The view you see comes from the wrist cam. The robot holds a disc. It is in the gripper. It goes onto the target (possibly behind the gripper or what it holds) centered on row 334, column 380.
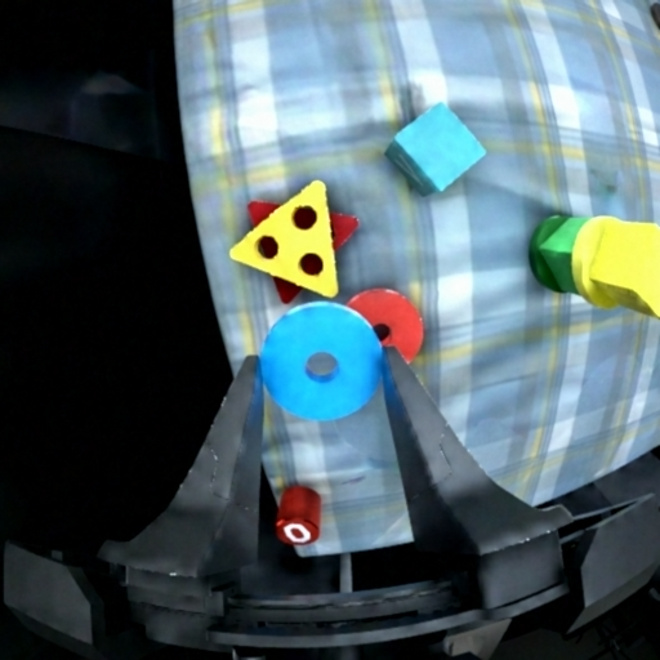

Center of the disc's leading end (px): (321, 359)
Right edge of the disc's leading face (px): (379, 348)
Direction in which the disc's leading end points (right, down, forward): [-0.05, -0.28, 0.96]
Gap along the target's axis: 42.6 mm
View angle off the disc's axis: 22°
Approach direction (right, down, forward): [0.01, -0.28, 0.96]
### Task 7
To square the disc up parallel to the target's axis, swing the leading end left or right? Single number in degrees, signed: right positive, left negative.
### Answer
3
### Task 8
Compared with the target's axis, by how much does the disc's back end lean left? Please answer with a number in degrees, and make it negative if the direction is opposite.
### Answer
-3
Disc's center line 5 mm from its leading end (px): (321, 364)
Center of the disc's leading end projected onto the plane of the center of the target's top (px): (324, 328)
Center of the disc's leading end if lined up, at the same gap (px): (394, 367)
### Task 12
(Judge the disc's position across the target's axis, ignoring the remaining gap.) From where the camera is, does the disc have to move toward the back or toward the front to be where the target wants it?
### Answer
back
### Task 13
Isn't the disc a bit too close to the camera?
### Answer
Yes
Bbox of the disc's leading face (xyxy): [262, 301, 379, 410]
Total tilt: 4°
